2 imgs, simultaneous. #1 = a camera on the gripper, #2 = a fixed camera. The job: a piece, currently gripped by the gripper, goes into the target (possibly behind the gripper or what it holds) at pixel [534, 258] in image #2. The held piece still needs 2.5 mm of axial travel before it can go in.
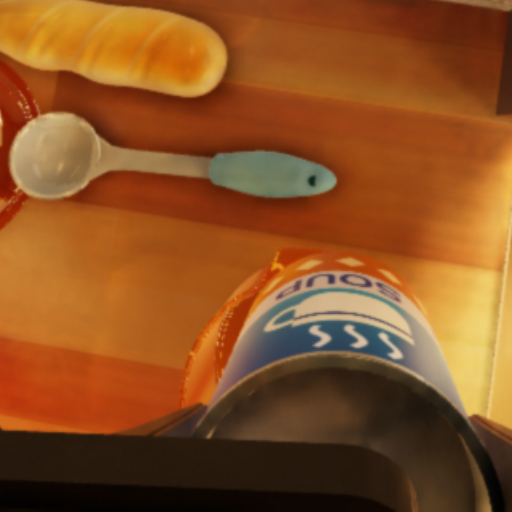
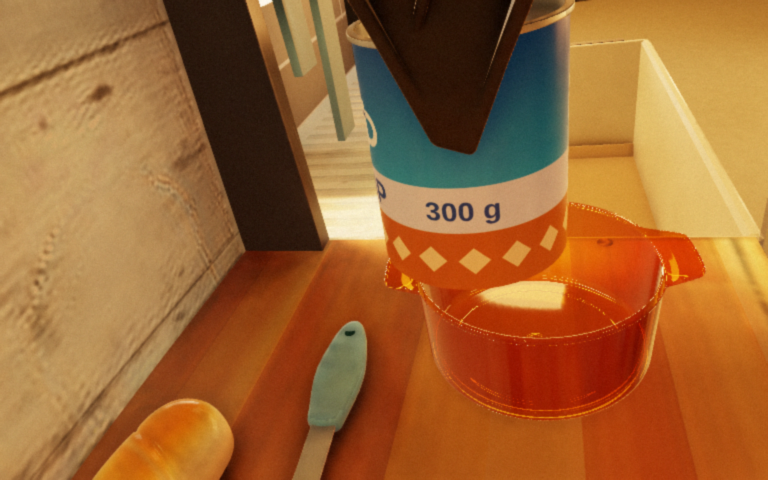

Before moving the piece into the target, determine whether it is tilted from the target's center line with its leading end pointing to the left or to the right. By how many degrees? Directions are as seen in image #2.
0°
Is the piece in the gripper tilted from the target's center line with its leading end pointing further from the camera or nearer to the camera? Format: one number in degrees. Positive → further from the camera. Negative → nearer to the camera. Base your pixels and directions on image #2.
-1
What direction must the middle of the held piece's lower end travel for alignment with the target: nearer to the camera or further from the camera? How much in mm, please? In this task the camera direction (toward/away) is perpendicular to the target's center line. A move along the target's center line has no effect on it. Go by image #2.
nearer, 11.4 mm
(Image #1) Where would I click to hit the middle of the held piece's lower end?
[338, 350]
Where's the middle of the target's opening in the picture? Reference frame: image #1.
[300, 406]
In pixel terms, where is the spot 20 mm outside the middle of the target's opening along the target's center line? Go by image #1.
[294, 443]
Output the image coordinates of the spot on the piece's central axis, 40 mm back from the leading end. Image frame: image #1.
[336, 418]
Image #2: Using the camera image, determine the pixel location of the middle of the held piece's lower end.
[474, 237]
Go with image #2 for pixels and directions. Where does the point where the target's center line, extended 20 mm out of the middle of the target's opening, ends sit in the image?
[533, 208]
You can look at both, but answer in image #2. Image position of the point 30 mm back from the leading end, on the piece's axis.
[468, 163]
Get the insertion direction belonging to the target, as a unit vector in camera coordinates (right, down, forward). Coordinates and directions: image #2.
[0.15, 0.84, 0.52]
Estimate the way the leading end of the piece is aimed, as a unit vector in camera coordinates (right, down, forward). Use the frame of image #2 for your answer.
[0.15, 0.85, 0.50]
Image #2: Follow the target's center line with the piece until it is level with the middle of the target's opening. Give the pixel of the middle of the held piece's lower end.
[474, 243]
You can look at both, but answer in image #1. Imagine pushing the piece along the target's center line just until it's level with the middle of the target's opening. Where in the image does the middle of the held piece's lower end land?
[338, 346]
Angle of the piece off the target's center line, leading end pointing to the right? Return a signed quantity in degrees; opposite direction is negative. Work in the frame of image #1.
-1
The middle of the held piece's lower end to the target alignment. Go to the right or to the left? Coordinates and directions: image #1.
left
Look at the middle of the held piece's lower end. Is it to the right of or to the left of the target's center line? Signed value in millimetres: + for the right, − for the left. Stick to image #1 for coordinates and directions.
10.1
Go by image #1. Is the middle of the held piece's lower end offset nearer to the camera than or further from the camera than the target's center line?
nearer
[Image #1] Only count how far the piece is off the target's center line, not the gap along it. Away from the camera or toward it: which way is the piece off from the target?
toward
